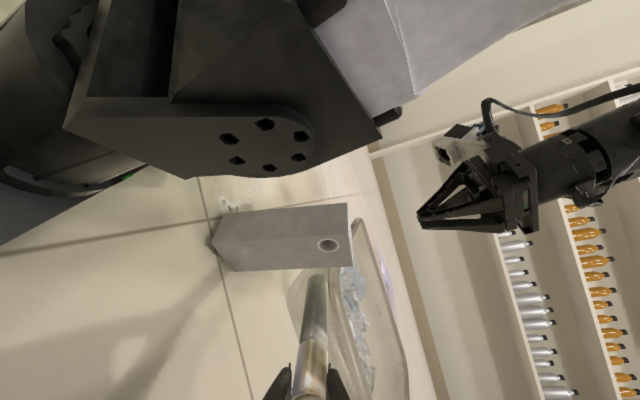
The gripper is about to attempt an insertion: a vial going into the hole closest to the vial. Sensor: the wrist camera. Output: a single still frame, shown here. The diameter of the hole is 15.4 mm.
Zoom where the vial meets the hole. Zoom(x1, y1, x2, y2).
zoom(200, 220, 380, 400)
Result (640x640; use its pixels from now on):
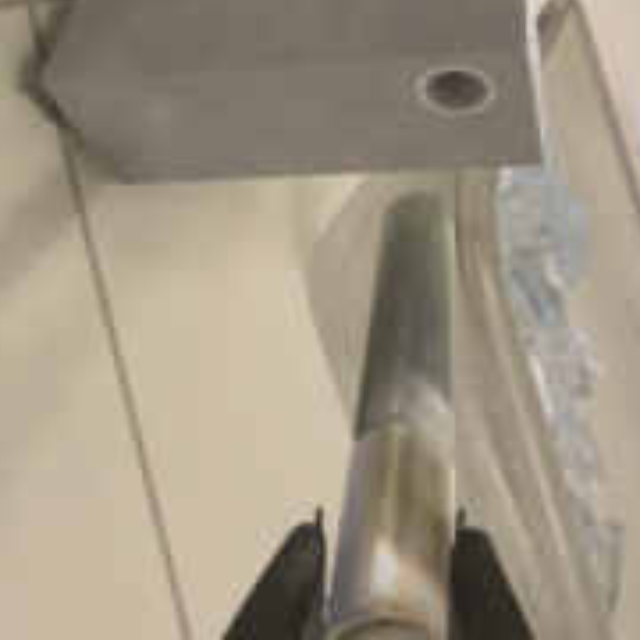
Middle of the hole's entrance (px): (456, 90)
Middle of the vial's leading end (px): (418, 220)
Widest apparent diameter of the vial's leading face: 71 px
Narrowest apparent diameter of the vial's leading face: 61 px
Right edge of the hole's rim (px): (489, 92)
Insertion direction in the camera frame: [0.06, -0.69, 0.72]
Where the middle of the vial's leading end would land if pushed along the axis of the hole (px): (428, 77)
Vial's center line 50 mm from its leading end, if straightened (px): (399, 510)

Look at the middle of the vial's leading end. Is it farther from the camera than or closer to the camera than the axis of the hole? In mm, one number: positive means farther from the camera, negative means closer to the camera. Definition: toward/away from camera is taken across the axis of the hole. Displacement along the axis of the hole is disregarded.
-4.5

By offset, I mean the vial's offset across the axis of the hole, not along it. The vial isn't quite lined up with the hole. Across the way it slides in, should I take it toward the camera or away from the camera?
away

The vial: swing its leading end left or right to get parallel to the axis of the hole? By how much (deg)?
Right, 0.3°

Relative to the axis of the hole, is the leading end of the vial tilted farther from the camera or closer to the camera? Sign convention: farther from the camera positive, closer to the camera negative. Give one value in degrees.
26.1

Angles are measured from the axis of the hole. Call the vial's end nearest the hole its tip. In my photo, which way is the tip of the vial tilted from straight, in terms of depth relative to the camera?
Away from the camera
